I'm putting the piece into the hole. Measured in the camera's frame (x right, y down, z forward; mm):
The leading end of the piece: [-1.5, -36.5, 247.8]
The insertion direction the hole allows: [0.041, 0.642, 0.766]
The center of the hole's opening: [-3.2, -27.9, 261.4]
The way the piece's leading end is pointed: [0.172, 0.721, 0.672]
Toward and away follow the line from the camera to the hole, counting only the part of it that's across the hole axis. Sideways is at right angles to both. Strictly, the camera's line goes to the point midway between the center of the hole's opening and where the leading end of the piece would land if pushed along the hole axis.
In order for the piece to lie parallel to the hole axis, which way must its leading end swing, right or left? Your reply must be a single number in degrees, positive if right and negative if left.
-7
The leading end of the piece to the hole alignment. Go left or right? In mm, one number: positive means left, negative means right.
+2.2
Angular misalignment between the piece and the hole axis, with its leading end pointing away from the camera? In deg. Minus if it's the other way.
-7
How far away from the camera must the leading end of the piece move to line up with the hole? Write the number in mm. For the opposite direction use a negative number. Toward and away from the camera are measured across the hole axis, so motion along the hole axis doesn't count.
+2.3
